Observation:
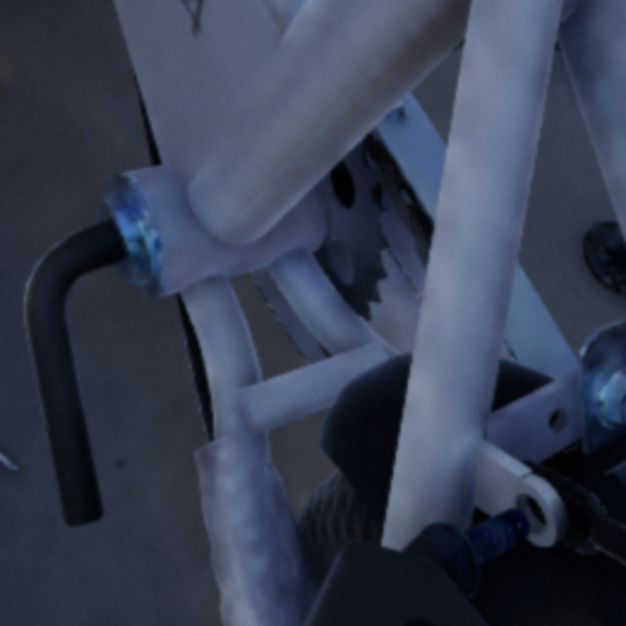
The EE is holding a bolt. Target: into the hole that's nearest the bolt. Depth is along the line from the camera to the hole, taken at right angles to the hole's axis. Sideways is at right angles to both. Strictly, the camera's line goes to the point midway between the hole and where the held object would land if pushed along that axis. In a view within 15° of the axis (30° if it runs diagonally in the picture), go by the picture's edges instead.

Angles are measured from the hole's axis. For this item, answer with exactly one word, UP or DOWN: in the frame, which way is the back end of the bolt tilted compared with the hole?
UP
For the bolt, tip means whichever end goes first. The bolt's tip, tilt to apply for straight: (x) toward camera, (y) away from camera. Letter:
x
